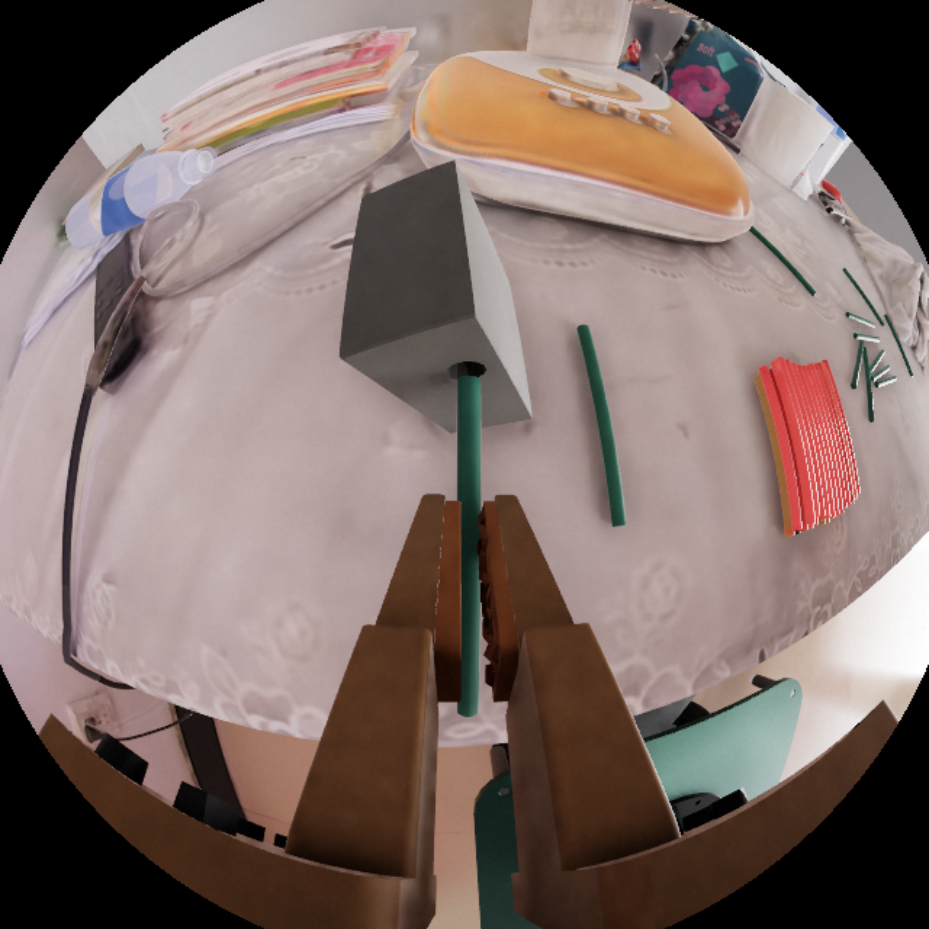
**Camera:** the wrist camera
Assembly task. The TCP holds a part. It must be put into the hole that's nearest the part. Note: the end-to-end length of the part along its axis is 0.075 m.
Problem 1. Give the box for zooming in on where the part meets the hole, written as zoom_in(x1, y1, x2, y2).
zoom_in(370, 280, 580, 490)
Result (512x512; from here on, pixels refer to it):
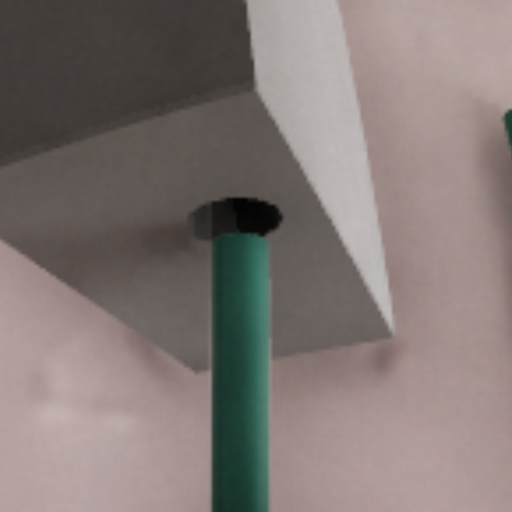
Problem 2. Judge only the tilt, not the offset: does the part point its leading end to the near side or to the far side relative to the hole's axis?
Near side
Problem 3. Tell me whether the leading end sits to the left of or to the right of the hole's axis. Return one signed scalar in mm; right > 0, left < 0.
0.4
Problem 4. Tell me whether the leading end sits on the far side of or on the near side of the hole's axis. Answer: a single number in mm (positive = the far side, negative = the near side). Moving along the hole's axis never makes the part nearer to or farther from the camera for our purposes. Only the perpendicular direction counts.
0.0
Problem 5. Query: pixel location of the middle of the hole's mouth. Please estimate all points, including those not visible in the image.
(233, 221)
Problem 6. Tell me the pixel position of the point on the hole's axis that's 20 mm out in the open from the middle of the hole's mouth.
(253, 442)
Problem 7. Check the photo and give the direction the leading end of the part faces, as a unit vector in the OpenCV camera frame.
[0.00, -1.00, 0.08]
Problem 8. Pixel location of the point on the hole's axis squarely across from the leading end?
(235, 240)
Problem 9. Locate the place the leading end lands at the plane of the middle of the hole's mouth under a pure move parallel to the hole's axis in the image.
(238, 221)
